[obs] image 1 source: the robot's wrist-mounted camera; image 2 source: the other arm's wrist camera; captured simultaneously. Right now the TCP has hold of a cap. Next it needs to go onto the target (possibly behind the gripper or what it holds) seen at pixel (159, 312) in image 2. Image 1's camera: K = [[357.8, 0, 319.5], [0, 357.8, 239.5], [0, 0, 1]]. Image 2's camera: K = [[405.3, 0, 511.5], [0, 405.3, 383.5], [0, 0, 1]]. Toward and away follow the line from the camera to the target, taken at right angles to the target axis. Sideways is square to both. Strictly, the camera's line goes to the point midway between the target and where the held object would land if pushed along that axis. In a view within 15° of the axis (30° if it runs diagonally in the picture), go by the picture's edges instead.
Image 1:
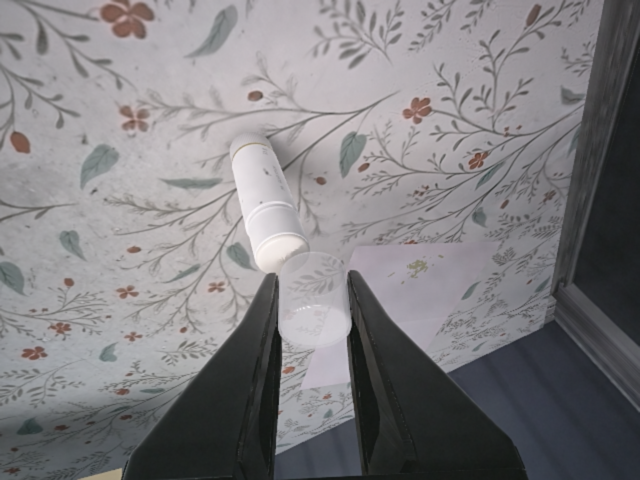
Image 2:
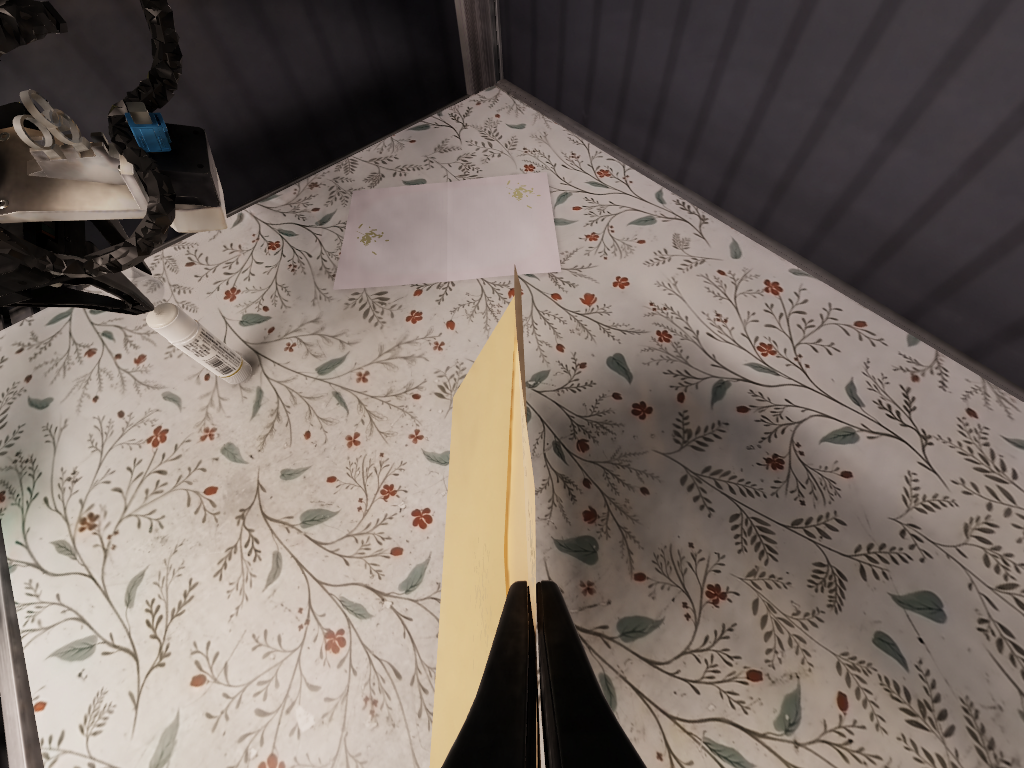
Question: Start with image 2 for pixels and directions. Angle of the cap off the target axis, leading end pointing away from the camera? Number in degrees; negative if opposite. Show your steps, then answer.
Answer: If it were straight, the cap would be seen about 58° from end-on
It's seen about 49° from end-on
Its tail end leans 58 - 49 = 9° toward the camera, so its leading end points away from the camera
So: 9
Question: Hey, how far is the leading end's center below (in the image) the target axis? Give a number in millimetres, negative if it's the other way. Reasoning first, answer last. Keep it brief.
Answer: Leading end at [147, 294], target at [159, 312]
Gap along the axis ≈ 11.1 mm
Pushed straight on, it lands at [160, 304]
Its miss has a component of 7.9 px up in the image
Scale that way ≈ 1.47 px/mm
Offset = 7.9 / 1.47 = 5.4 mm
So: -5.4
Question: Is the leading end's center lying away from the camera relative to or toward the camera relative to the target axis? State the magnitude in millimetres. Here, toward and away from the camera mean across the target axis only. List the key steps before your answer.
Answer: Image 2: leading end at [147, 294], target at [159, 312]
Image 1: leading end at [312, 275], target at [284, 260]
Let g be the gap along the axis, d the offset away from image 2's camera, and s the offset downward in image 2
s ≈ -5.4 mm
In image 2 it looks 13.0 mm out along the axis: 0.83 g + 0.56 d = 13.0
In image 1 it looks 8.7 mm across the axis (right is positive): 0.86 d - 0.5 s = 8.7
Solving: g = 11.0 mm, d = 7.0 mm
So: Away, 7.0 mm
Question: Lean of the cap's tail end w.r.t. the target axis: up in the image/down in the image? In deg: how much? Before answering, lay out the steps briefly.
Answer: Leading end at [147, 294]
10 mm back along its center line: [135, 288]
If it were straight, that would be at [136, 285]
The difference has a component of 2.9 px down in the image
At about 1.56 px/mm, that's 2.9 / 1.56 = 1.9 mm
Its tail end leans asin(1.9 / 10) = 11° that way, so its leading end points up in the image
So: Down, 11 degrees
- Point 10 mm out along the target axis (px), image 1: [290, 278]
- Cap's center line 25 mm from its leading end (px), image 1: [315, 329]
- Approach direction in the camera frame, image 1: [-0.29, -0.66, 0.69]
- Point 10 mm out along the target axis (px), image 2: [147, 304]
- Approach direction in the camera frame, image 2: [0.06, 0.47, 0.88]
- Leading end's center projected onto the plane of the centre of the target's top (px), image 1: [305, 256]
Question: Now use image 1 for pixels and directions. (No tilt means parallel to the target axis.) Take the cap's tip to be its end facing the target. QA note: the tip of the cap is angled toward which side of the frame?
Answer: Right
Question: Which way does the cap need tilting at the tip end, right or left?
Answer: Left
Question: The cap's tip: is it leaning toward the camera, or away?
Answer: away
